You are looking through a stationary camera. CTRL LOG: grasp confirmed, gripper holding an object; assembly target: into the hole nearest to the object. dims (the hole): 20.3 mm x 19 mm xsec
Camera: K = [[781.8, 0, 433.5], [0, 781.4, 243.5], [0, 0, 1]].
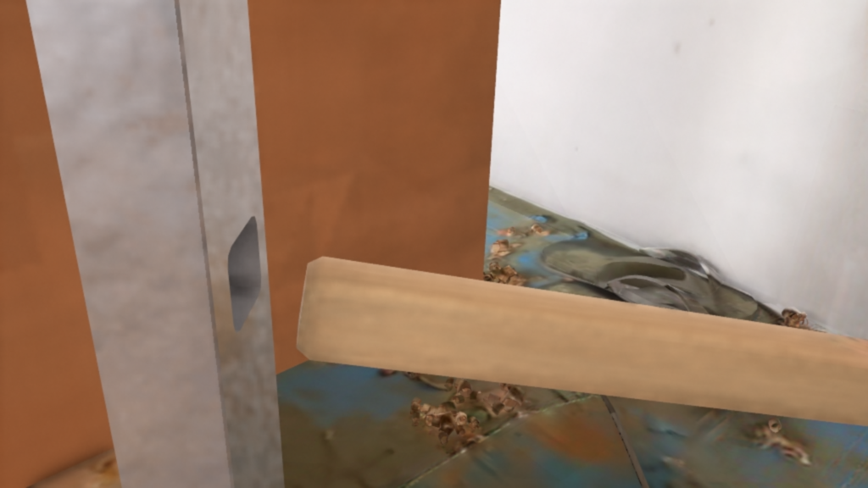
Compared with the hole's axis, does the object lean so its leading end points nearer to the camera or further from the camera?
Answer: nearer
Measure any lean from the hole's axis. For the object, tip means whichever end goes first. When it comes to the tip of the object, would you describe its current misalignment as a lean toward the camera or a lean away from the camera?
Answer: Toward
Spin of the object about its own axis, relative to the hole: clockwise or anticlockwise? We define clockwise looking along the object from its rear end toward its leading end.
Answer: clockwise
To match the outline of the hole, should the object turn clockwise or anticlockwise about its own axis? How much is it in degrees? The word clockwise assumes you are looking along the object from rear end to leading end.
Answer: anticlockwise, 7°
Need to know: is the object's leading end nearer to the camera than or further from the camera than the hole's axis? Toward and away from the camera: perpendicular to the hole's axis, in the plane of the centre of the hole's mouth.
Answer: further
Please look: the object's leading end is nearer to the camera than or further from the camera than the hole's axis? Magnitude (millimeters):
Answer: further, 8.9 mm
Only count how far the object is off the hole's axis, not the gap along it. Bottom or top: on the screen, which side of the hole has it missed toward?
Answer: bottom
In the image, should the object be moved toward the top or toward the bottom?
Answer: Top
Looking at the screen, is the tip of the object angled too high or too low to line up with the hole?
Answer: Too high
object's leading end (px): (302, 304)
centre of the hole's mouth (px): (245, 273)
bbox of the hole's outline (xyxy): [226, 210, 262, 339]
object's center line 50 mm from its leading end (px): (524, 334)
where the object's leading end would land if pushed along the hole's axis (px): (255, 301)
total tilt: 14°
